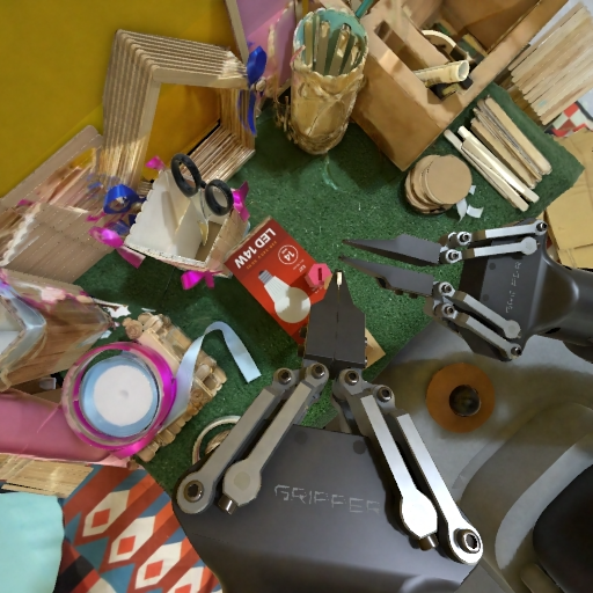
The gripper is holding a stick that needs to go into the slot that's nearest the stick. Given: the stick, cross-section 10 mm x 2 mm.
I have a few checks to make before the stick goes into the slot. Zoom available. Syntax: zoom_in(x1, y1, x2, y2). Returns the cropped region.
zoom_in(280, 220, 400, 340)
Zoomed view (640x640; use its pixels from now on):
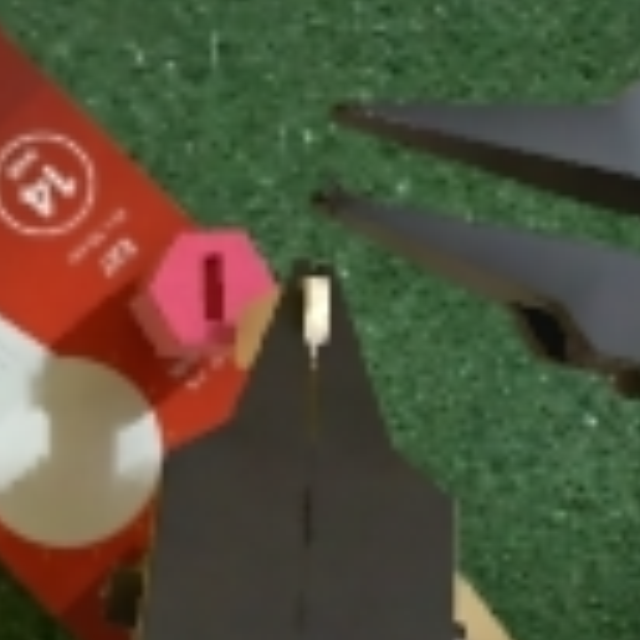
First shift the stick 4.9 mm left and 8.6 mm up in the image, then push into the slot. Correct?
No. Tilt the stick's tail end 5 deg right and 3 deg up in the image, pivoting on its leading end. Turn it 7 deg counterclockwise, as seen from its tail end. Then make that move, and slide it straight in.
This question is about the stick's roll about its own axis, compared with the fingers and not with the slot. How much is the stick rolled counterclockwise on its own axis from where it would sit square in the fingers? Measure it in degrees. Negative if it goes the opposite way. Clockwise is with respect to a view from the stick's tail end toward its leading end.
3
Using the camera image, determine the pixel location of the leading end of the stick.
[242, 336]
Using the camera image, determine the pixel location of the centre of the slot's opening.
[212, 287]
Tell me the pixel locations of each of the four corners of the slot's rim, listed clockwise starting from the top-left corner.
[201, 254], [222, 254], [223, 320], [203, 321]
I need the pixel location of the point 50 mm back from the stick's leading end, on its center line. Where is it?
[263, 334]
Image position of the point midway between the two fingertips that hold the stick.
[310, 251]
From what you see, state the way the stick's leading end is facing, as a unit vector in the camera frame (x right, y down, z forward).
[0.04, -0.04, 1.00]
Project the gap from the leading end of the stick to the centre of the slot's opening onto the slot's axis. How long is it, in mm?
Hard to tell from nearly end-on: roughly 0 to 12 mm. A look from the side would settle it.
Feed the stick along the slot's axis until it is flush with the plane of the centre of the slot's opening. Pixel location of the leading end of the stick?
[241, 337]
